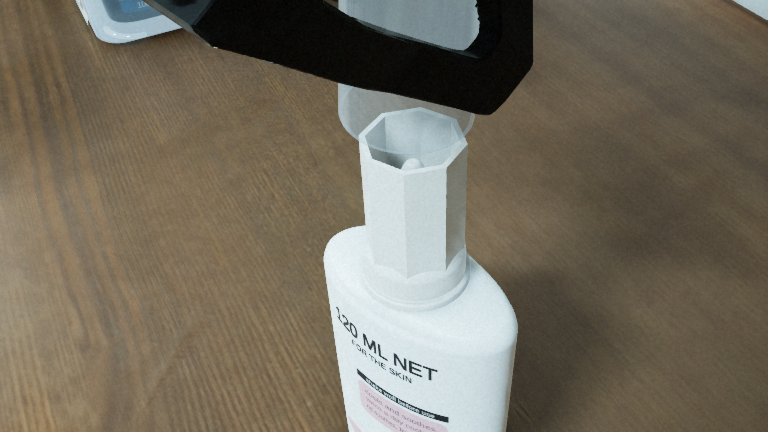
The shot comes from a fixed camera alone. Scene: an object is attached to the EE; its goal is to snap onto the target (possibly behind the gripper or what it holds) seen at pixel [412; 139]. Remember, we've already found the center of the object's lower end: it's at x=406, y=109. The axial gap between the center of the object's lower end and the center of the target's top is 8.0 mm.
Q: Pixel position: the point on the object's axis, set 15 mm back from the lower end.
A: x=409, y=55

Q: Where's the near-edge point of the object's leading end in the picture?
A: x=407, y=155

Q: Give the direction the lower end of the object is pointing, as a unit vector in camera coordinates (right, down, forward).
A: [-0.02, 0.70, 0.72]

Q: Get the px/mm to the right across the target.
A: 4.2

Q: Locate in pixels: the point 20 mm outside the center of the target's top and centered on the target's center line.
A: x=410, y=67

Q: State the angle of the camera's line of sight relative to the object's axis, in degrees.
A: 52°

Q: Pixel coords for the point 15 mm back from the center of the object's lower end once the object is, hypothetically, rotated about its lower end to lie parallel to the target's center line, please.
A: x=404, y=53

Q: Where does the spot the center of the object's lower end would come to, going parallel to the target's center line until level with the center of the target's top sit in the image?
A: x=407, y=137

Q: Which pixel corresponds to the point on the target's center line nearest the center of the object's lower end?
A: x=411, y=112

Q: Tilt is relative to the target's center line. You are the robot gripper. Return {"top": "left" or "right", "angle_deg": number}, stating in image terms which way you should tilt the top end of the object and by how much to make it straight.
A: {"top": "left", "angle_deg": 4}

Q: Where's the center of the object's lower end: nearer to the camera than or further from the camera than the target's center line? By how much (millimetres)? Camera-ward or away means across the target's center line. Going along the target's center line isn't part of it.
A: further, 1 mm

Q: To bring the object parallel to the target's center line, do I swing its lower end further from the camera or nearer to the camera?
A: nearer

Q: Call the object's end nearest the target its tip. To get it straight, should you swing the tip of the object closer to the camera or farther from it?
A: closer
